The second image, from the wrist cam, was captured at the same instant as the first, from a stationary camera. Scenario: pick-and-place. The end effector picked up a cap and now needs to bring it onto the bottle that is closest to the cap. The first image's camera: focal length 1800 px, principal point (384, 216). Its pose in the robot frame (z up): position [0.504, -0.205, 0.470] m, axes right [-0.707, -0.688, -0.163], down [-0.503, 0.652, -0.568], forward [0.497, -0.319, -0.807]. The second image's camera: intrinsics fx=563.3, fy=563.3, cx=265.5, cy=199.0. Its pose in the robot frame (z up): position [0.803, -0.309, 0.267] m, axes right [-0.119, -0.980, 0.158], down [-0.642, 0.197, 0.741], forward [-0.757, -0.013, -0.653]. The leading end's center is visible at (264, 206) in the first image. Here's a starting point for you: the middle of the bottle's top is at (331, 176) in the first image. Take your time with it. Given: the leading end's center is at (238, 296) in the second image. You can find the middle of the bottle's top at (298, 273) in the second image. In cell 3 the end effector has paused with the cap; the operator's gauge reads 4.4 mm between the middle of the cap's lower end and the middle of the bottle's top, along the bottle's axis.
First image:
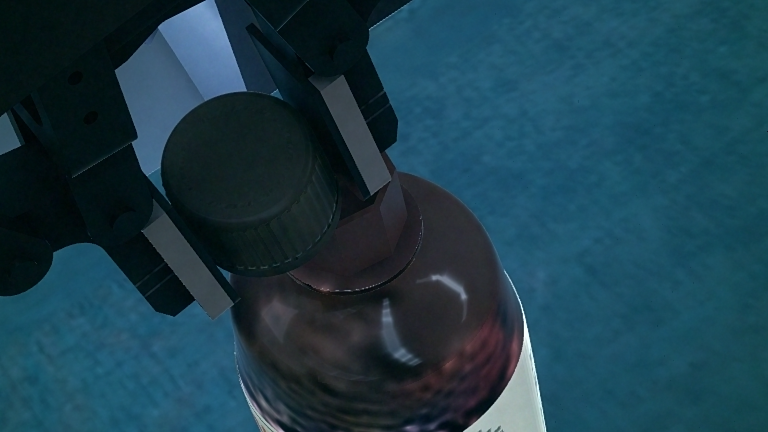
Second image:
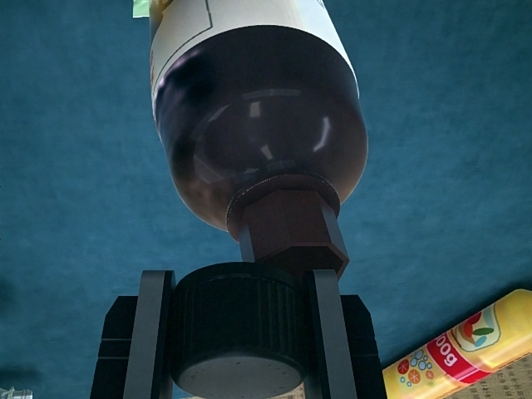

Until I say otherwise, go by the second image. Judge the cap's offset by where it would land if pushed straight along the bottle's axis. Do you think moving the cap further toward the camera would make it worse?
Yes

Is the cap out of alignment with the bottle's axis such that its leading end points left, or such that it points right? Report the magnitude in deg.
7° right

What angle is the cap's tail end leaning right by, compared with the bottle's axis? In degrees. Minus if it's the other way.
-7

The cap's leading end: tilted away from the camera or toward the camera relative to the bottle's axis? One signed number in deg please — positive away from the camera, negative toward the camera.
-4

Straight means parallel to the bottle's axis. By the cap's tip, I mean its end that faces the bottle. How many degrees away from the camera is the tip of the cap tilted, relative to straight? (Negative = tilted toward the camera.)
-4°

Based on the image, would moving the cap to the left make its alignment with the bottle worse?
Yes

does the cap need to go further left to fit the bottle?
no
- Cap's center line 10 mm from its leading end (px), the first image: (250, 182)
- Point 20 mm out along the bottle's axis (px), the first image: (311, 113)
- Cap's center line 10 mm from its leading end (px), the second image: (239, 337)
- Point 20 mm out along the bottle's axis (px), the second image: (316, 349)
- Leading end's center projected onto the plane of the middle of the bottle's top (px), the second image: (236, 280)
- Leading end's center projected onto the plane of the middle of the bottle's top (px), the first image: (269, 219)
